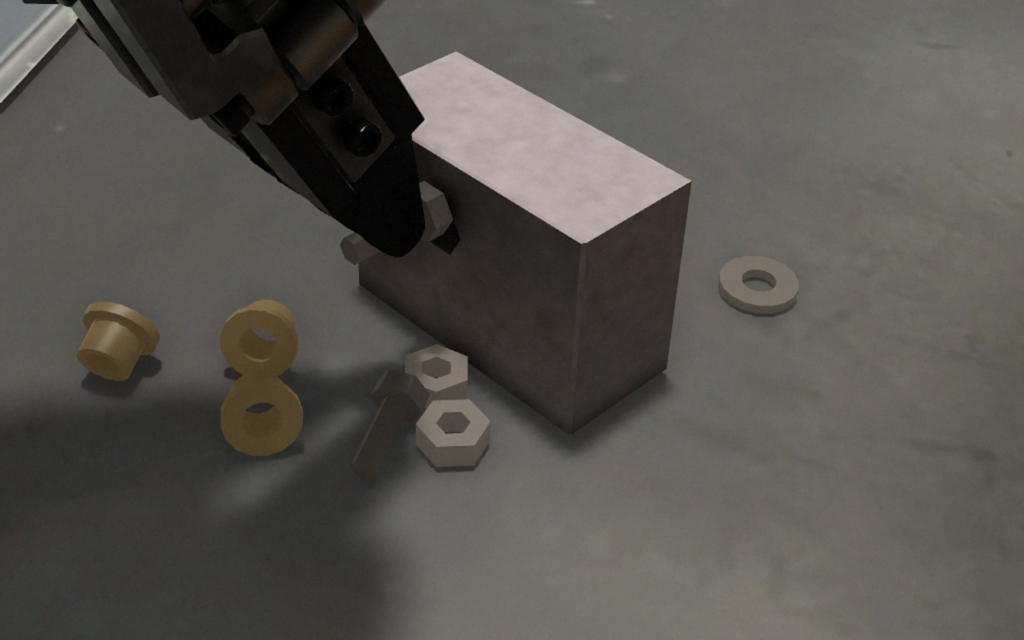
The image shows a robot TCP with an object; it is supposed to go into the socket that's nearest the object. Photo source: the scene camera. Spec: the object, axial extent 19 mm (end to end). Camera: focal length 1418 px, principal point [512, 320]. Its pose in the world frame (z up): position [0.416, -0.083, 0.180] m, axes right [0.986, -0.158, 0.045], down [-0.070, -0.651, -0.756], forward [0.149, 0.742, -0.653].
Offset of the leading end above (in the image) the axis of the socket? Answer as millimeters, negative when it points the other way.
3
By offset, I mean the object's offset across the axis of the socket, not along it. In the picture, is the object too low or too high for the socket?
It's too high in the picture.
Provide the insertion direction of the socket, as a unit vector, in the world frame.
[0.82, 0.58, 0.00]
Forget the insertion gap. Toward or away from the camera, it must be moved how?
Away from the camera
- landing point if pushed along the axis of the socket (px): [439, 204]
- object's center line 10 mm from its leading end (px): [390, 230]
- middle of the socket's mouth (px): [439, 226]
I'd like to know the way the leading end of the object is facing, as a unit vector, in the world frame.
[0.82, 0.58, 0.00]
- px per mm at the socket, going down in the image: 5.7
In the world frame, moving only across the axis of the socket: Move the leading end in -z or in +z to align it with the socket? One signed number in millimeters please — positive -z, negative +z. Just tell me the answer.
5
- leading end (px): [433, 207]
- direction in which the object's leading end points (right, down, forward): [0.72, -0.43, 0.55]
